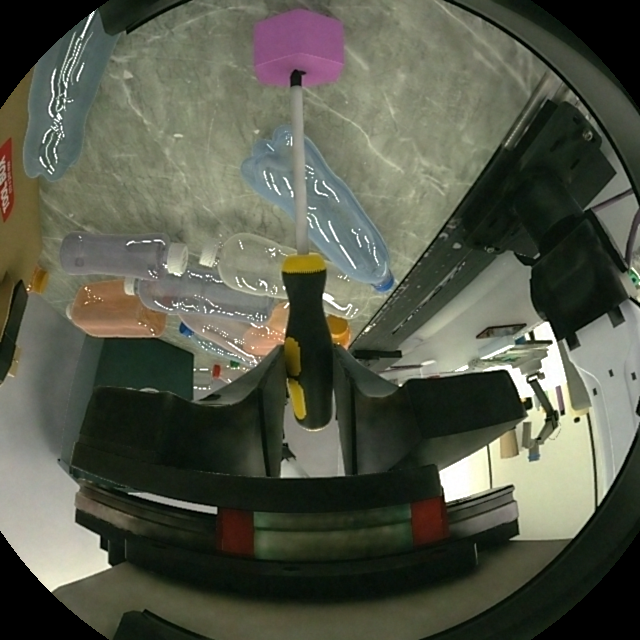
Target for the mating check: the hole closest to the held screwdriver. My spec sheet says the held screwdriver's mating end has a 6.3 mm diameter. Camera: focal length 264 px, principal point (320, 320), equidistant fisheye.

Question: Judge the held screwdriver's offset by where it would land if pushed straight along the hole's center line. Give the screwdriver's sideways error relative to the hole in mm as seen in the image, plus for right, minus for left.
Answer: -1.6 mm
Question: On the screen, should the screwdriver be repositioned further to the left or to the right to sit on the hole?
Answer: It should be repositioned further to the right.
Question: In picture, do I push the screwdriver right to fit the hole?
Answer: Yes
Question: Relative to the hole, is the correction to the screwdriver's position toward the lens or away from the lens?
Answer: Away from the lens
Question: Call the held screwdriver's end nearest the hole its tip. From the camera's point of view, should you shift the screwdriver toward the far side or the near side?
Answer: The far side
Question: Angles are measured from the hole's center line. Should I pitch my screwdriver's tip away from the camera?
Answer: No.
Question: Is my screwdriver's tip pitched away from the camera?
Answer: Yes.
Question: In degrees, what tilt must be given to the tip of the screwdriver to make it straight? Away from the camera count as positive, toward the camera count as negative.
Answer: -8°
